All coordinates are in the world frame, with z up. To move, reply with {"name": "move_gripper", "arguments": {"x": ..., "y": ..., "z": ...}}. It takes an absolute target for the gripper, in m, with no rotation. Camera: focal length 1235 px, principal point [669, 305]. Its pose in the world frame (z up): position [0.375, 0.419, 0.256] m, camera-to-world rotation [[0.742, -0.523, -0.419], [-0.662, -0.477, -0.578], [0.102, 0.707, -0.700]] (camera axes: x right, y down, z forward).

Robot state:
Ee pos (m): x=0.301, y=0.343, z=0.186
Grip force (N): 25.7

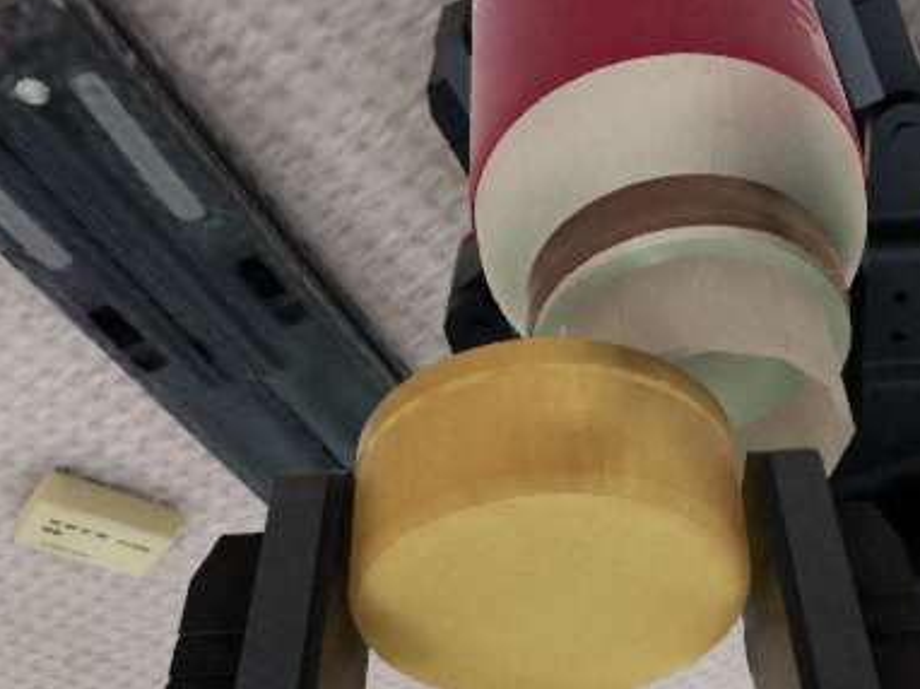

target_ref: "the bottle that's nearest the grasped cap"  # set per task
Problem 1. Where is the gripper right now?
x=0.301, y=0.343, z=0.186
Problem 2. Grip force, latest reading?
25.7 N
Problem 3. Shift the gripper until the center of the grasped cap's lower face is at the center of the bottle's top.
{"name": "move_gripper", "arguments": {"x": 0.311, "y": 0.328, "z": 0.182}}
